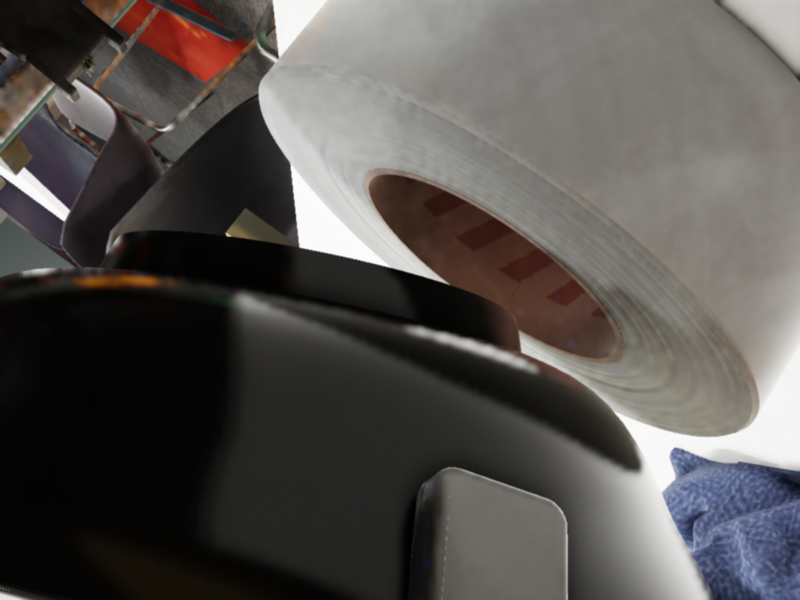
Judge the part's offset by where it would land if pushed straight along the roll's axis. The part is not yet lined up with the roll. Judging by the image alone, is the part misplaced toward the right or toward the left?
Toward the left

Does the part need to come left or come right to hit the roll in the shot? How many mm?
Right, 31.0 mm

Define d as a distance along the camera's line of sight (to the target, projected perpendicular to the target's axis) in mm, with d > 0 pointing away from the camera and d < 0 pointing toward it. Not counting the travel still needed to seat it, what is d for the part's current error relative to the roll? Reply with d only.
-8.6

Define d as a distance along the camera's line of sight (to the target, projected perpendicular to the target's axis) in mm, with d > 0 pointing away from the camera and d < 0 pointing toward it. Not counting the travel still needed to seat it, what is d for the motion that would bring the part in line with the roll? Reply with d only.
8.6

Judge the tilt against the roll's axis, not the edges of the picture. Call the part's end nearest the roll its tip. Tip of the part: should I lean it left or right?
Right.

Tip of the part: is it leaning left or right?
Left.

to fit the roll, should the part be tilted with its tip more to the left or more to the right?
right
